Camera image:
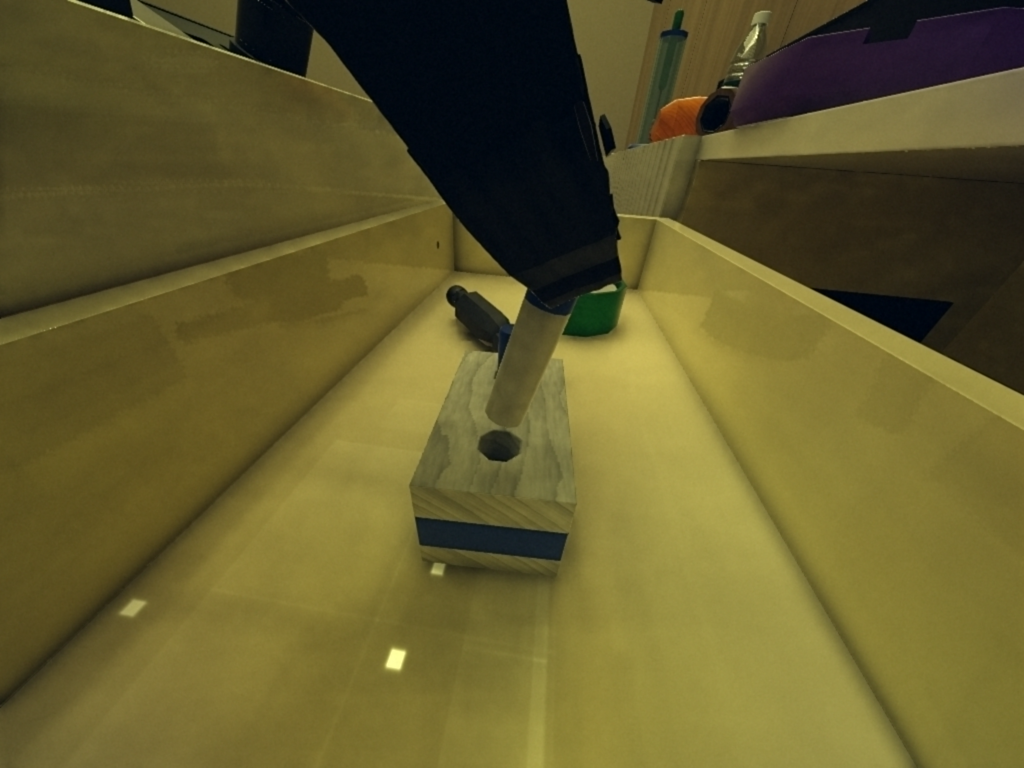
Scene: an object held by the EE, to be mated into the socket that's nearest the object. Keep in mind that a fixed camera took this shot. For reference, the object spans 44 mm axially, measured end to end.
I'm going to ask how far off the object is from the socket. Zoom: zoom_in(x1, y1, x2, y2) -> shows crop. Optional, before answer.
zoom_in(400, 240, 640, 480)
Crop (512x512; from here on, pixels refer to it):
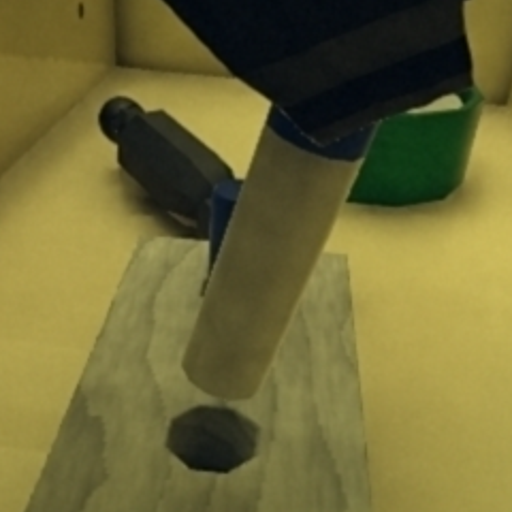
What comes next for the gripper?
Tilt the object's top 14° to the left, pivoting on its lower end. Shift the object 1 mm to the left and 3 mm away from the viewer. Then guide it straight in.
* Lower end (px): [221, 372]
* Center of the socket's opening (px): [213, 436]
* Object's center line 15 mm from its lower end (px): [268, 254]
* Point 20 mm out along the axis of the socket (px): [221, 292]
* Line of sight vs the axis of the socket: 45°
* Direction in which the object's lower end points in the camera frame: [-0.30, 0.79, 0.54]
